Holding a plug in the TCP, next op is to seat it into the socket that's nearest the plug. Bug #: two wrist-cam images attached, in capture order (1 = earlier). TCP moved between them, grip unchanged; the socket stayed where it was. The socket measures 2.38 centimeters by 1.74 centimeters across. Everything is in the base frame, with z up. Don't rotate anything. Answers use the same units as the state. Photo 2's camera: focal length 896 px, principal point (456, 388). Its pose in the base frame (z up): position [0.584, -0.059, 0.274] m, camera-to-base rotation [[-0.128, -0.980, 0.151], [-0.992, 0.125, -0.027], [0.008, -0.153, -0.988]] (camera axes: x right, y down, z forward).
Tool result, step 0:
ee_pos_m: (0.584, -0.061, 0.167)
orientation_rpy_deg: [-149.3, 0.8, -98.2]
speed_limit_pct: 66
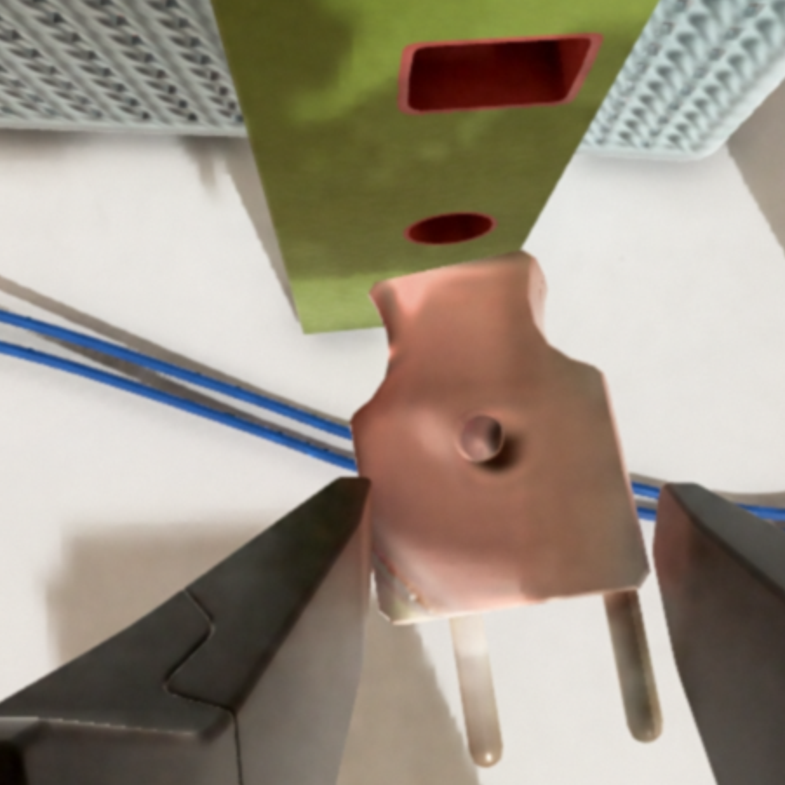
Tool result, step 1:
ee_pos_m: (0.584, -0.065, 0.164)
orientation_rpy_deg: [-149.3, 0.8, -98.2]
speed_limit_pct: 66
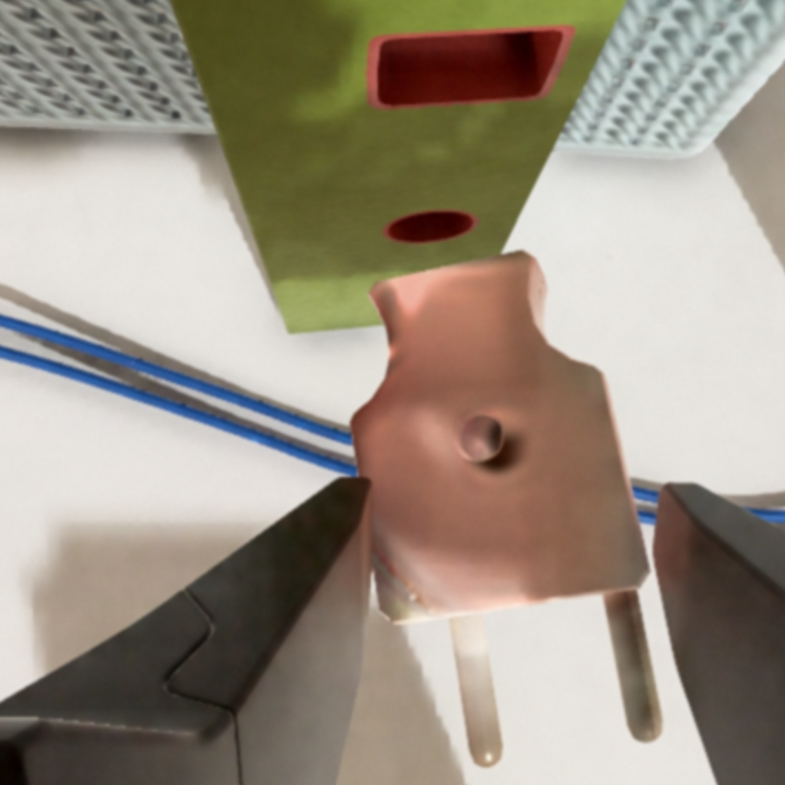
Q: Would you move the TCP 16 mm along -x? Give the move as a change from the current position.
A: (-0.016, 0.000, 0.000)
